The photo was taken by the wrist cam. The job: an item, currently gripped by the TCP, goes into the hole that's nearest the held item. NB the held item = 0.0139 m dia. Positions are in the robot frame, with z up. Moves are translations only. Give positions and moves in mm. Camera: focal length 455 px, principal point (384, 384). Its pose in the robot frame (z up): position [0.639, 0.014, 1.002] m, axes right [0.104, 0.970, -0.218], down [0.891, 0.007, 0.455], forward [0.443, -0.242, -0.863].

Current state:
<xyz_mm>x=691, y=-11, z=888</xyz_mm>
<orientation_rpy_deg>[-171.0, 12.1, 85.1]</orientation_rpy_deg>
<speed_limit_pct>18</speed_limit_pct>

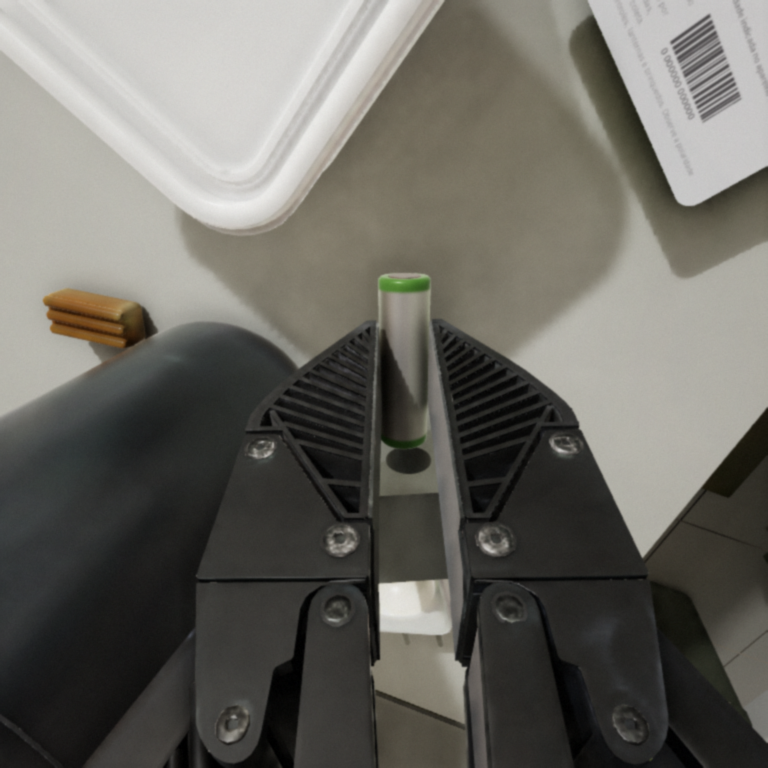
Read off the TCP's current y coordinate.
-11 mm
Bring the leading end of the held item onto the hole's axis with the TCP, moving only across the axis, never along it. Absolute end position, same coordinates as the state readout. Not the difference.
x=691, y=-10, z=883
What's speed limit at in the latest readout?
18%
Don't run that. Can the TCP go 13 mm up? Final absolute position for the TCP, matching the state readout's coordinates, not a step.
x=691, y=-11, z=901
